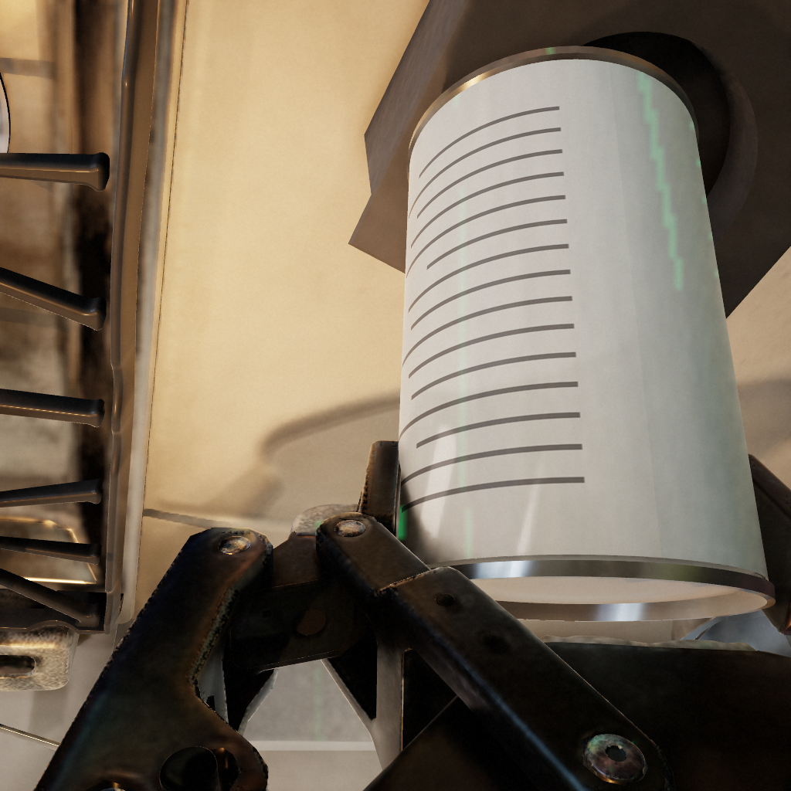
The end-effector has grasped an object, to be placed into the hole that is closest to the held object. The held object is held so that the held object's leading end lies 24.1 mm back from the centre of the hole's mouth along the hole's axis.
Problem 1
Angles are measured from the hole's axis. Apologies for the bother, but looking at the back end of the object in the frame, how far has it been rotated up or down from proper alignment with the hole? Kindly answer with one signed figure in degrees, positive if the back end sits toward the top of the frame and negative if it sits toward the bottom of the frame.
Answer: -35°
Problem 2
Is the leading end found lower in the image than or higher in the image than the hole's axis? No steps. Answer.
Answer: Higher
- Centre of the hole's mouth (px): (620, 173)
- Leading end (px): (546, 164)
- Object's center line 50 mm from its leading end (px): (555, 330)
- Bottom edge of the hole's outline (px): (600, 290)
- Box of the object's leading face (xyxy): [408, 46, 697, 245]
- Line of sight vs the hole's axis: 17 degrees
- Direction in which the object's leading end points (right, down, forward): [0.04, -0.92, 0.39]
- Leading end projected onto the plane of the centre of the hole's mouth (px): (543, 143)
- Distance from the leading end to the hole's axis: 24.7 mm
